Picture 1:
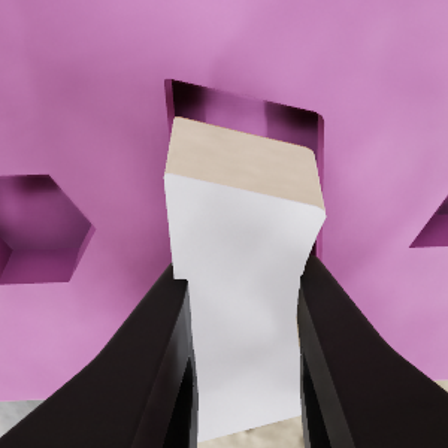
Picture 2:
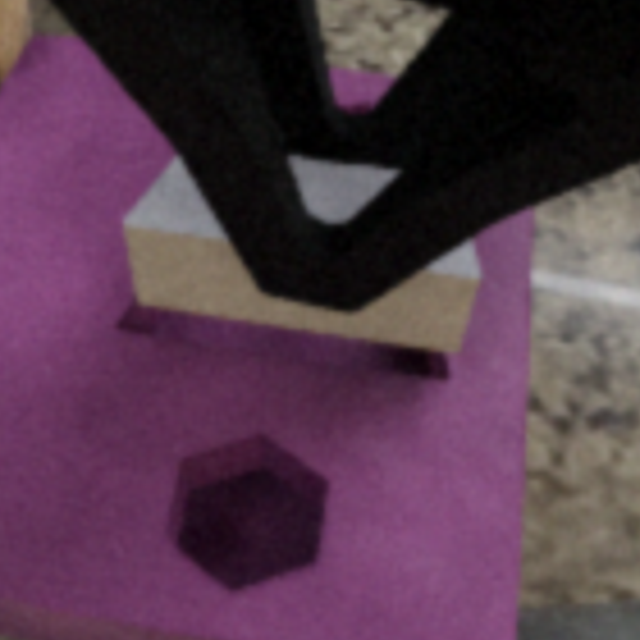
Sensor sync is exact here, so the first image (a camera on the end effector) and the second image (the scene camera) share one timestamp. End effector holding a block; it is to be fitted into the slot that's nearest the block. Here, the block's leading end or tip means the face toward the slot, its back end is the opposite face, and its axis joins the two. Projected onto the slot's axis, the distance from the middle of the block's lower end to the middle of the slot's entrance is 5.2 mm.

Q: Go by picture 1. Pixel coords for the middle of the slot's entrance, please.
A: (250, 223)
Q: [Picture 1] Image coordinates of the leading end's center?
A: (250, 251)
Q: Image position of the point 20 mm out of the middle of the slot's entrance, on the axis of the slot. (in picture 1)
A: (252, 295)
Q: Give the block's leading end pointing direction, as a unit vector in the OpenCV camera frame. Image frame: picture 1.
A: [-0.07, -0.52, 0.85]
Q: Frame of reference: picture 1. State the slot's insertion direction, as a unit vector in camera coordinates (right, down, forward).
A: [-0.07, -0.52, 0.85]
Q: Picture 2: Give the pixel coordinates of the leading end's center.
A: (307, 274)
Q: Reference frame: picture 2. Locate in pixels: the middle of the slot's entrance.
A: (293, 291)
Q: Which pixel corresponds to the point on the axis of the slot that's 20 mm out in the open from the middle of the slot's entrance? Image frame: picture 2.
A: (296, 205)
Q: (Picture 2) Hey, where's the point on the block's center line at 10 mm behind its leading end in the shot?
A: (309, 231)
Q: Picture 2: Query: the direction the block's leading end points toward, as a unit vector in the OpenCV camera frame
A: [-0.15, 0.56, 0.82]
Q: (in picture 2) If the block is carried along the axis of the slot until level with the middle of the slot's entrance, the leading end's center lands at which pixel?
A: (306, 295)
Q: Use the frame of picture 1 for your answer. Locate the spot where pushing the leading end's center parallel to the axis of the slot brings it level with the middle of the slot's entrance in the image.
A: (249, 234)
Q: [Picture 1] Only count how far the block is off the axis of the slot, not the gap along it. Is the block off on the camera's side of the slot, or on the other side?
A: the other side
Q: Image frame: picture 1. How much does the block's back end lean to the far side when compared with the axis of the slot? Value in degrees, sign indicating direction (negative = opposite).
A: 0
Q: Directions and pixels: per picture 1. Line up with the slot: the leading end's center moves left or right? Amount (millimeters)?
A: Right, 0.2 mm
